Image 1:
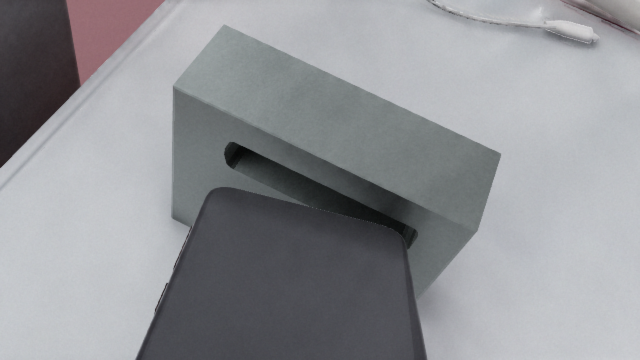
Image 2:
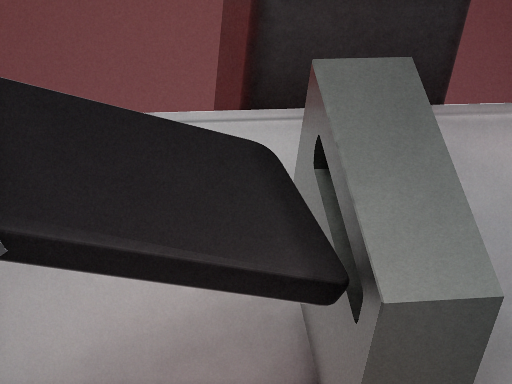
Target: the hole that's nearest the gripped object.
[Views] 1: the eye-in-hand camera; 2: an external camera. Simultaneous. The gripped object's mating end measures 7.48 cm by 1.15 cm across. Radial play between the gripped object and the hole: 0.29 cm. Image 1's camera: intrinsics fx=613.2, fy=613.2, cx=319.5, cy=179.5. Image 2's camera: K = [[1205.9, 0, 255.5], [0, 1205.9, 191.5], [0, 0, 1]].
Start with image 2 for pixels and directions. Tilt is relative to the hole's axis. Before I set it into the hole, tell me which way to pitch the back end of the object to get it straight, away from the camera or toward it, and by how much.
Away from the camera by 31°
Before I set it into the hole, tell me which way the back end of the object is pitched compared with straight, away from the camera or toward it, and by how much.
Toward the camera by 31°
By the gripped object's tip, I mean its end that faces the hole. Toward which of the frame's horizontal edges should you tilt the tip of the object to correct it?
Toward the top edge
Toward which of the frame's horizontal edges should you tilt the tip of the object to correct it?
Toward the top edge
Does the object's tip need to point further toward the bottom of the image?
No
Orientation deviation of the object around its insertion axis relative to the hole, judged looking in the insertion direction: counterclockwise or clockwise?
counterclockwise
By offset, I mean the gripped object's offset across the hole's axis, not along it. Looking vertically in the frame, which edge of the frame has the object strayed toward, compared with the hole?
The top edge
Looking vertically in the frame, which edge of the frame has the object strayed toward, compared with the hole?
The top edge
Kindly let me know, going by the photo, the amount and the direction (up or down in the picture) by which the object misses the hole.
Up, 0.8 mm
